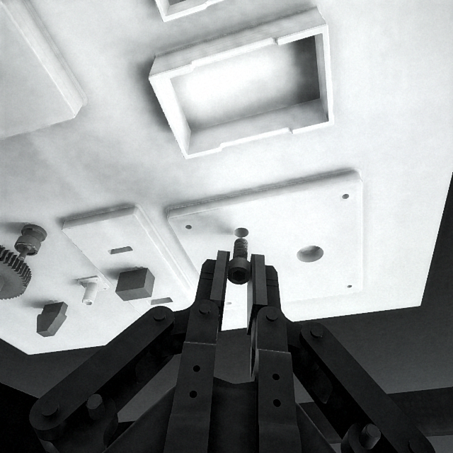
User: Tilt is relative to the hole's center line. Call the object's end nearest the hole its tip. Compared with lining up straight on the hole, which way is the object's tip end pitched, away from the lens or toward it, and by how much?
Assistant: Away from the lens, 13°
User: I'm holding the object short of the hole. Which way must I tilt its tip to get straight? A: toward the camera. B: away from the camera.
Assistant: A
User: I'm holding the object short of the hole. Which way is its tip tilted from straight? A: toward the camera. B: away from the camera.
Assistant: B
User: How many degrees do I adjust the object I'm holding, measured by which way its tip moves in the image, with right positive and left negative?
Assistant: -4°
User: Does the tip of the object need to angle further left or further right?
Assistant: Further left
